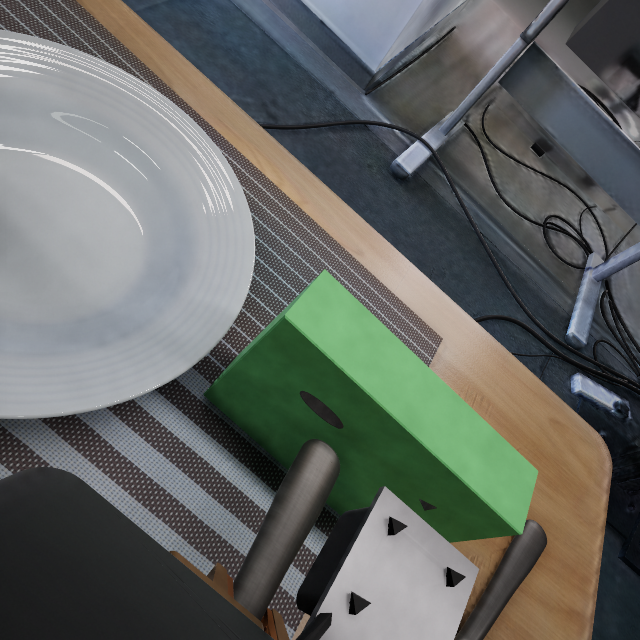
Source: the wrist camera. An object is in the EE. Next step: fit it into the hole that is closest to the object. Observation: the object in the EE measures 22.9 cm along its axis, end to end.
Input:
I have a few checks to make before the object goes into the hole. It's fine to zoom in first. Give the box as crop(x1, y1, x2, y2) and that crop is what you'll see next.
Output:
crop(190, 320, 480, 610)
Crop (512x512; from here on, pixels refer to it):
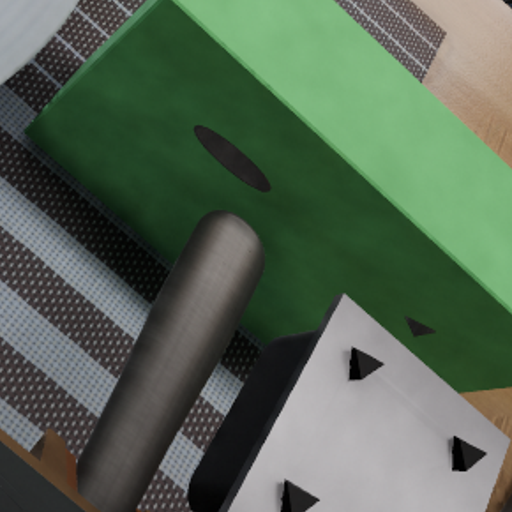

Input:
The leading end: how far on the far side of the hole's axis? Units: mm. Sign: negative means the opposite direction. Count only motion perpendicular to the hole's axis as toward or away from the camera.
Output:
3

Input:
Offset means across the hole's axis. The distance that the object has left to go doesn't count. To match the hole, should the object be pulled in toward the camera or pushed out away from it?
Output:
Pulled in
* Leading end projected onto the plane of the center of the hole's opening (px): (265, 188)
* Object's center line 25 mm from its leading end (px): (201, 303)
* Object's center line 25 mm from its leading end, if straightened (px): (191, 309)
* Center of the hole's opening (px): (232, 158)
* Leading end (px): (244, 222)

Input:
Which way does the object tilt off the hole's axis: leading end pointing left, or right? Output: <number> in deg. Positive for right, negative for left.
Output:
-2.4
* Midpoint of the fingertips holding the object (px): (81, 506)

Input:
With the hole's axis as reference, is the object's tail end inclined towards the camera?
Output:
Yes
